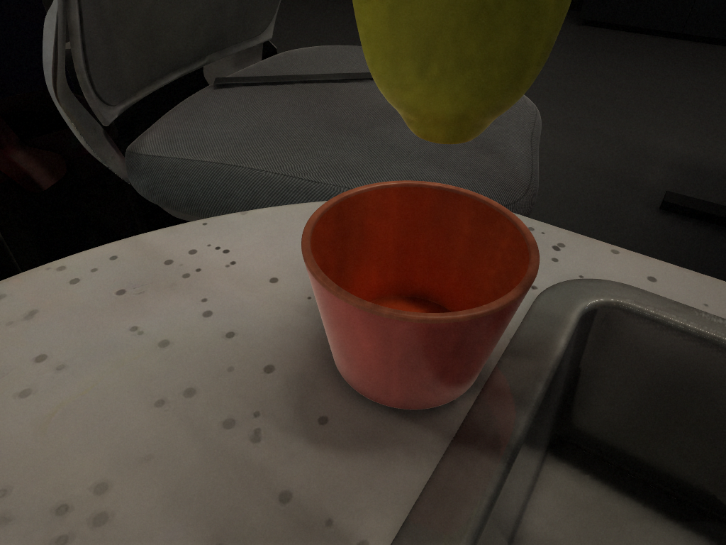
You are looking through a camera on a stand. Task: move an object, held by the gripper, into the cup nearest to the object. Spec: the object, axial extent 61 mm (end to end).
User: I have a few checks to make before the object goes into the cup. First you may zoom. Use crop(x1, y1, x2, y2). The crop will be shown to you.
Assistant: crop(270, 0, 710, 440)
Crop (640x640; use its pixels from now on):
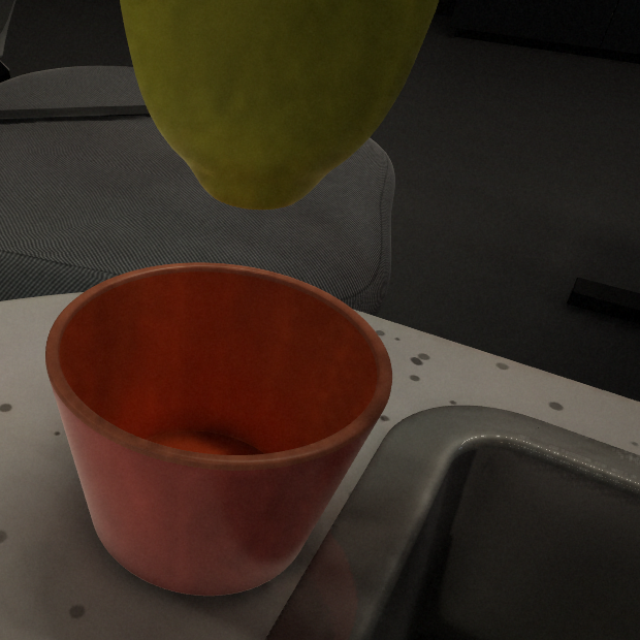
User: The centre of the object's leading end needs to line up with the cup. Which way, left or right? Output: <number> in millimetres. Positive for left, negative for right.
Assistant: 3.4
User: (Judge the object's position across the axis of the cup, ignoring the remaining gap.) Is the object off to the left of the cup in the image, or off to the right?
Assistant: It's off to the right.
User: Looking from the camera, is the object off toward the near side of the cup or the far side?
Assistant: Near side
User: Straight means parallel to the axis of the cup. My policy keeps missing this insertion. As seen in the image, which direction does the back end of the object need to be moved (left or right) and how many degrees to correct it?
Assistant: Right, 3 degrees
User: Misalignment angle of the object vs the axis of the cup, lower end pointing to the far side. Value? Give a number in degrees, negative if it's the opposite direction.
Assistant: -2
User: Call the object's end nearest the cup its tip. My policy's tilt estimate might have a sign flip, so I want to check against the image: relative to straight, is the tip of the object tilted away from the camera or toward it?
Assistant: The tip is tilted toward the camera.
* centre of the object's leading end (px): (256, 201)
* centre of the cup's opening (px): (216, 343)
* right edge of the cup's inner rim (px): (379, 361)
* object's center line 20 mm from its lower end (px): (267, 46)
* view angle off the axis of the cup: 56°
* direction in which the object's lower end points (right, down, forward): [0.03, 0.80, 0.59]
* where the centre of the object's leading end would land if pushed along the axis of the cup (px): (236, 351)
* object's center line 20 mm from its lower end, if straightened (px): (277, 48)
